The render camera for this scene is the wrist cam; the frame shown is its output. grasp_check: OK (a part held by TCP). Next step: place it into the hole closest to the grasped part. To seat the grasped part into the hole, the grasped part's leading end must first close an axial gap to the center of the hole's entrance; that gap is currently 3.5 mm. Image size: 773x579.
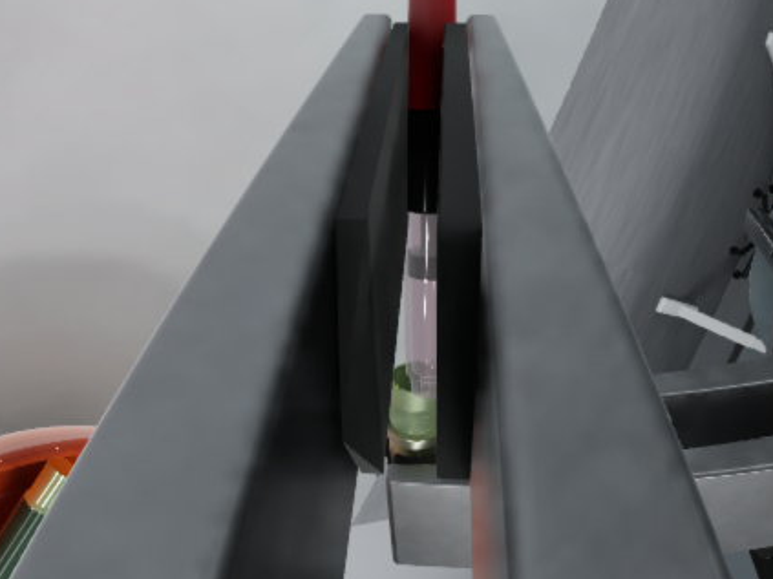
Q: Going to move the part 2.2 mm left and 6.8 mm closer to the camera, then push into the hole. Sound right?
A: Not yet. That move goes the wrong way. Swing the part's back end 16° closer to the camera, pivoting on its leading end. Shift the part 2.2 mm left and 6.8 mm farther from the camera. Then guide it straight in.
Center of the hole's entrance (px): x=415, y=376
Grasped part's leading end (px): x=429, y=390
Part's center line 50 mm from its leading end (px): x=431, y=62
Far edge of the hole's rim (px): x=415, y=361
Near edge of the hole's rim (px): x=415, y=391
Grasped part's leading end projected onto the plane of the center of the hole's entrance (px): x=429, y=405
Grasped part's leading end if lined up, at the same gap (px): x=415, y=361
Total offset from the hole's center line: 7.2 mm
